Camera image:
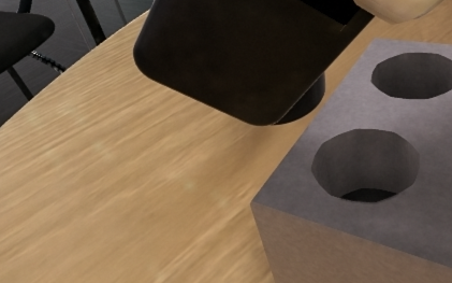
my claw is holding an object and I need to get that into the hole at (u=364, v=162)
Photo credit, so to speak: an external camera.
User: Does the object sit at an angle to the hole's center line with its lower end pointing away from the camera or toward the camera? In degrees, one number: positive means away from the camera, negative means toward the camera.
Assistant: +7
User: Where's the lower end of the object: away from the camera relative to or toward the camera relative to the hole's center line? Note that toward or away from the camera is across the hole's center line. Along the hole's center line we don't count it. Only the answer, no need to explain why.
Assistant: away
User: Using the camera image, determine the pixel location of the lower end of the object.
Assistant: (279, 92)
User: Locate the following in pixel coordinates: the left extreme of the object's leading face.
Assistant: (233, 100)
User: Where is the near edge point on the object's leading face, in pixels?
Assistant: (281, 126)
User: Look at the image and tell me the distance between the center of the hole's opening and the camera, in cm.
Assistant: 8.3 cm
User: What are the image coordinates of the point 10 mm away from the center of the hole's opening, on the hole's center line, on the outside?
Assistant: (360, 118)
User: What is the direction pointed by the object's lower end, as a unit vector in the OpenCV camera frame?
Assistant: [0.21, 0.70, 0.68]
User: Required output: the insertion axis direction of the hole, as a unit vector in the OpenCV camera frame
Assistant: [0.20, 0.79, 0.58]
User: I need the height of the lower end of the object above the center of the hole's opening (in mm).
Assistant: 14.6 mm
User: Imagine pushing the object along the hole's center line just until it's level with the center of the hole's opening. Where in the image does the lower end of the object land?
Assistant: (292, 155)
